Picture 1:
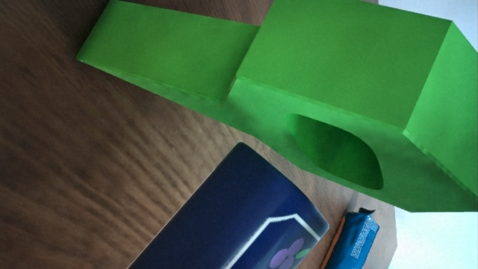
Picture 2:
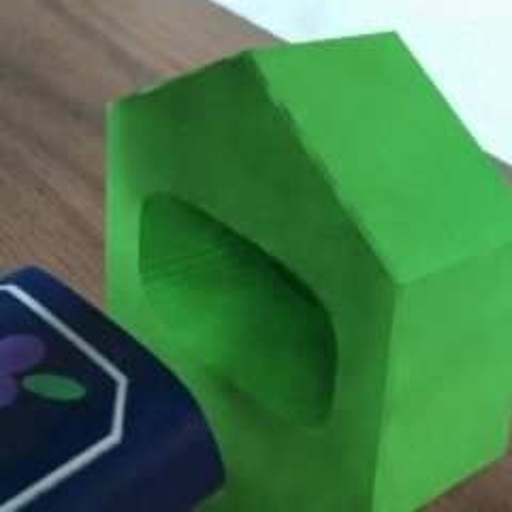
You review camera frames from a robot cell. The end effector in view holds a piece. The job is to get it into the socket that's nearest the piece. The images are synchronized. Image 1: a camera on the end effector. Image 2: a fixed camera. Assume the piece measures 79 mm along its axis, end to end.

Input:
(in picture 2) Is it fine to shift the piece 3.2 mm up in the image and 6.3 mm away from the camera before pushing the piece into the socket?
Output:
No. That move goes the wrong way. Tilt the piece's back end 13 deg up in the image and 10 deg towards the camera, pivoting on its leading end. Shift the piece 3.2 mm up in the image and 6.3 mm towards the camera. Then guide it straight in.
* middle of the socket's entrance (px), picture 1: (336,155)
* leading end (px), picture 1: (289,186)
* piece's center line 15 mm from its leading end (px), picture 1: (246,235)
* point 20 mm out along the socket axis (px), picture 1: (301,232)
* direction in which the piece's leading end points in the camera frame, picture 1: [0.66, -0.75, 0.07]
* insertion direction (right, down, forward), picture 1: [0.44, -0.87, 0.20]
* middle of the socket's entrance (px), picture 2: (229,305)
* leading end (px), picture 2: (124,370)
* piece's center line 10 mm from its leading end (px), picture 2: (41,420)
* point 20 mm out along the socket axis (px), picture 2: (67,362)
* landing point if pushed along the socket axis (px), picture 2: (213,337)
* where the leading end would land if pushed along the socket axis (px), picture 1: (310,142)

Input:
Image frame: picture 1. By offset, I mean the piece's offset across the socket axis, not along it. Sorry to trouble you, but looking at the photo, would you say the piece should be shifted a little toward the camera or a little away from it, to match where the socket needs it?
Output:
away
